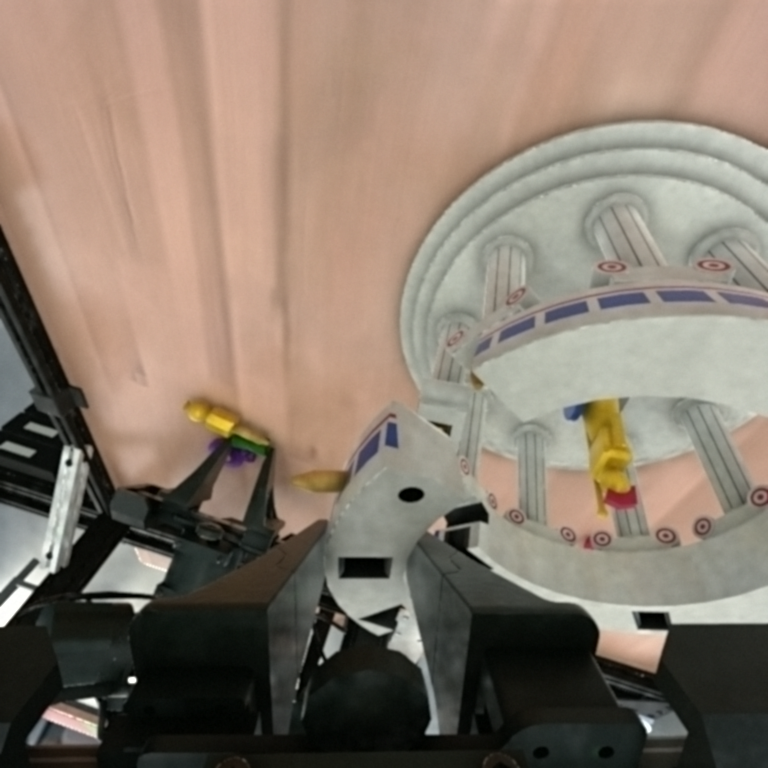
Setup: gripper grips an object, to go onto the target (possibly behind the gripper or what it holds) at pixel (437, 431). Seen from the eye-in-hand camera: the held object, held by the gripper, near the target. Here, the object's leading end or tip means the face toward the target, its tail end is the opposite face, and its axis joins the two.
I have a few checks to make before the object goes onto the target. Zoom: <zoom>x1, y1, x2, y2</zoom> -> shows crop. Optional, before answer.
<zoom>260, 380, 540, 660</zoom>
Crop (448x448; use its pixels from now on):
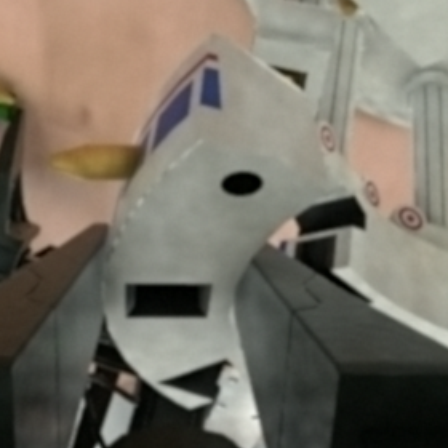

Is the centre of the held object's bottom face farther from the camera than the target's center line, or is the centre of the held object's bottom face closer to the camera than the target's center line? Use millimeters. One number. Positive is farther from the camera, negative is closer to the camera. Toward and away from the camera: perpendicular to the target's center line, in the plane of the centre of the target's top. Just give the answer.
2

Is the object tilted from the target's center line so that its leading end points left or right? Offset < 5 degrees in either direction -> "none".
left

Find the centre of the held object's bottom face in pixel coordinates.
(201, 196)

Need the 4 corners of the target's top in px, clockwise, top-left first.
(251, 34), (332, 50), (314, 127), (242, 112)

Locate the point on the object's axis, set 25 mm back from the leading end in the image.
(205, 292)

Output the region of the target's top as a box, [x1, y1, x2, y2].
[242, 34, 332, 127]

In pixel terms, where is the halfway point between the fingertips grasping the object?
(170, 237)

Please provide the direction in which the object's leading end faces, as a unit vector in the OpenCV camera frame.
[-0.03, -0.64, 0.77]

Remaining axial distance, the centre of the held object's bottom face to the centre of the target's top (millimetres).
44 mm

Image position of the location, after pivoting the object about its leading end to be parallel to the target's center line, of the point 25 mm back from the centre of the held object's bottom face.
(175, 289)

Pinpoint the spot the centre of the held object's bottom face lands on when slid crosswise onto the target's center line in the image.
(259, 207)

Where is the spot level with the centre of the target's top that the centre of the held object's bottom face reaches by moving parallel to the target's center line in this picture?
(236, 76)
